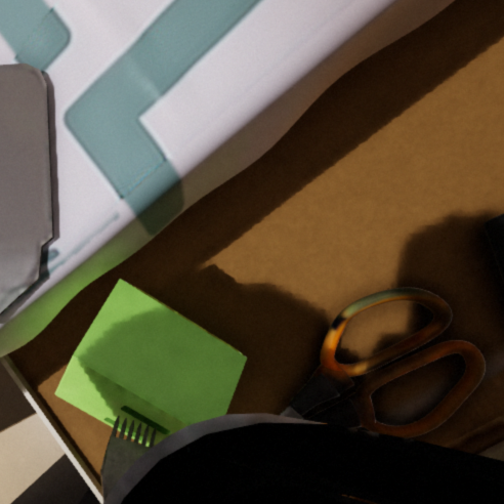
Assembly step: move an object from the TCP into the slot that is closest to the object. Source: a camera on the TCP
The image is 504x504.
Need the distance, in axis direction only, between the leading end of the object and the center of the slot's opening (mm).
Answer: 2 mm

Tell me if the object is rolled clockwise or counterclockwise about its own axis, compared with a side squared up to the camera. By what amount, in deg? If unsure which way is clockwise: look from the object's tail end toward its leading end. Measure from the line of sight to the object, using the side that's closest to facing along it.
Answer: clockwise, 9 deg

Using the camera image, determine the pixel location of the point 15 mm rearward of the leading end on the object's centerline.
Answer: (127, 461)

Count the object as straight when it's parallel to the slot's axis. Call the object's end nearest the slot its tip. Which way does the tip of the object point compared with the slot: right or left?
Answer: Left

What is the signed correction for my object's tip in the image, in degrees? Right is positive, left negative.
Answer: 11°

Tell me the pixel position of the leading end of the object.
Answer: (137, 421)

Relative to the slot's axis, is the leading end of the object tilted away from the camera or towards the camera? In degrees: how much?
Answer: towards, 3 deg

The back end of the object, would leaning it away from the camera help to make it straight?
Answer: No

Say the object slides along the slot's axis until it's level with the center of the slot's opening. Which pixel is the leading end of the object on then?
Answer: (139, 417)

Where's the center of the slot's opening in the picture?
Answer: (145, 420)

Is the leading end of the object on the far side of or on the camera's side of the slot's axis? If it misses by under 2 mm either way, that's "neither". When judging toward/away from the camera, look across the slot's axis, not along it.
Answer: neither

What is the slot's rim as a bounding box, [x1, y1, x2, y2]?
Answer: [119, 405, 172, 434]
